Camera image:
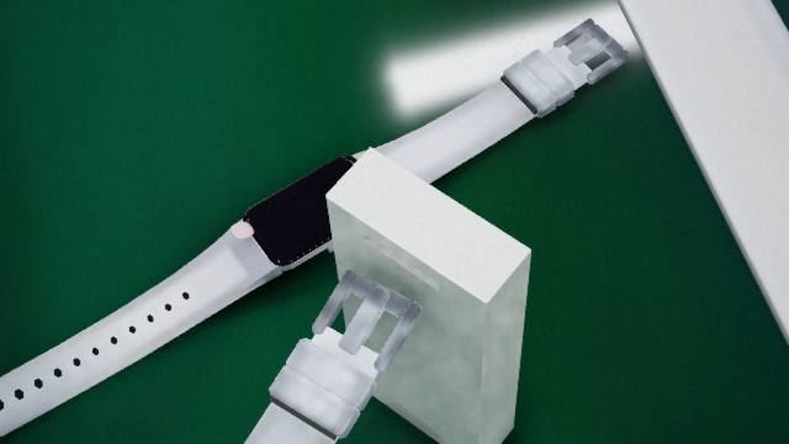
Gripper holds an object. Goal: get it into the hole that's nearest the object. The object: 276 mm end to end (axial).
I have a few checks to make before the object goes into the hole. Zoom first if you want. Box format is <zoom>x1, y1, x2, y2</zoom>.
<zoom>200, 204, 440, 444</zoom>
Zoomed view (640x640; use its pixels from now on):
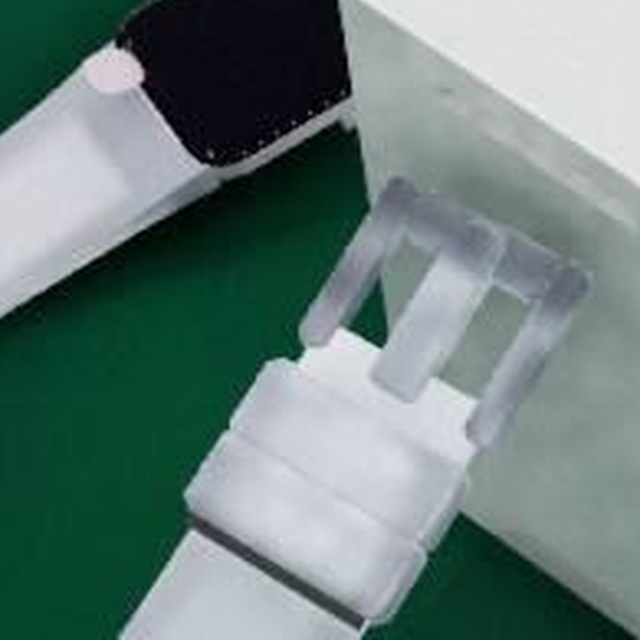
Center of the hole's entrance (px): (534, 152)
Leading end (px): (499, 220)
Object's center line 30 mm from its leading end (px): (309, 509)
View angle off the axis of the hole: 69°
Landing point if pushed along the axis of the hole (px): (532, 182)
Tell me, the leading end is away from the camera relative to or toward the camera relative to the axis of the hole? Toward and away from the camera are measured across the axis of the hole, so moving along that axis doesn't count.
Away
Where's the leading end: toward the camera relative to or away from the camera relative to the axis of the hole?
Away
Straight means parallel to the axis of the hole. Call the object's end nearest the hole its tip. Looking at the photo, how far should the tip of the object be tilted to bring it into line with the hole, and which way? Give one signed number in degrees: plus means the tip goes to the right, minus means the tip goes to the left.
8°
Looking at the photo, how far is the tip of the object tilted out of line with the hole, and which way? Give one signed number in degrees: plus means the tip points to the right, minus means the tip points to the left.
-8°
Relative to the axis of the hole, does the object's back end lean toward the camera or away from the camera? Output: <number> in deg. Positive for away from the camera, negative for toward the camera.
10
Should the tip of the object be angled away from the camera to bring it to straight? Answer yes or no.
yes
